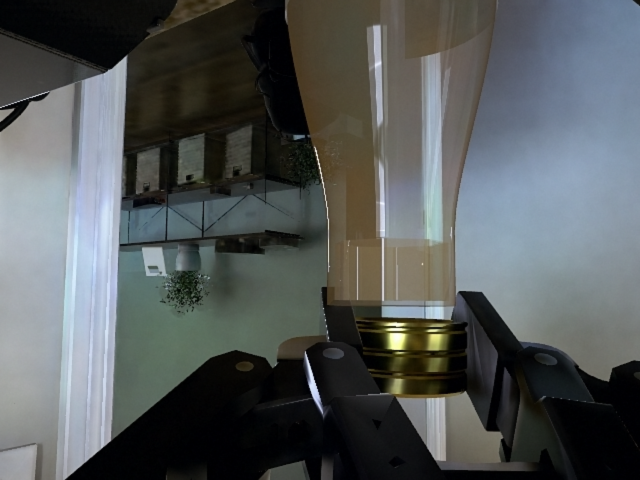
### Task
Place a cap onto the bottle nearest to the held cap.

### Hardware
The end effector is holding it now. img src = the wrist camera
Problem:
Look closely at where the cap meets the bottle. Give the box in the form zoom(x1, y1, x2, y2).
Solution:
zoom(270, 200, 500, 430)
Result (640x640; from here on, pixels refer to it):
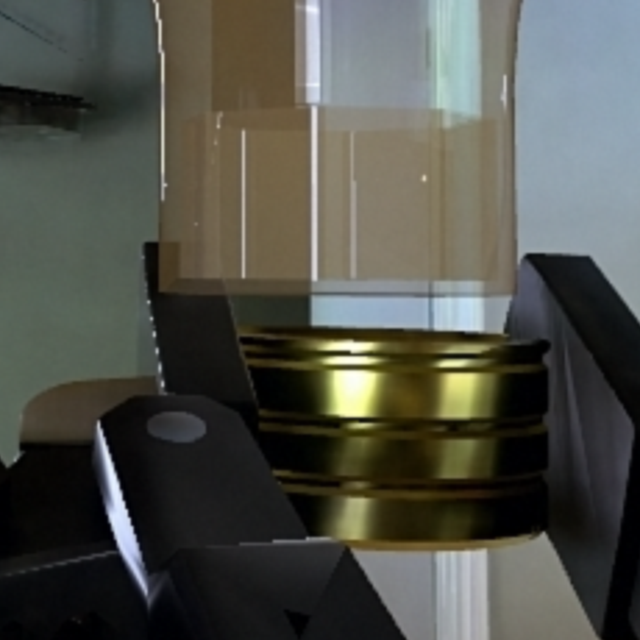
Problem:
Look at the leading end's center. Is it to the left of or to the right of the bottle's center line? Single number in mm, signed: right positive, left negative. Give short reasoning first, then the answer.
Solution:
Leading end at (372, 333), bottle at (335, 293)
Gap along the axis ≈ 4.2 mm
Pushed straight on, it lands at (372, 291)
Its miss has a component of 36.7 px right
Scale that way ≈ 10.58 px/mm
Offset = 36.7 / 10.58 = 3.5 mm
Final answer: 3.5
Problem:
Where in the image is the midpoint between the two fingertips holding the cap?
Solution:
(356, 335)
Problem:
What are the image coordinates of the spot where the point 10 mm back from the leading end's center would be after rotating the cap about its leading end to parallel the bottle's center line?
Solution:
(373, 434)
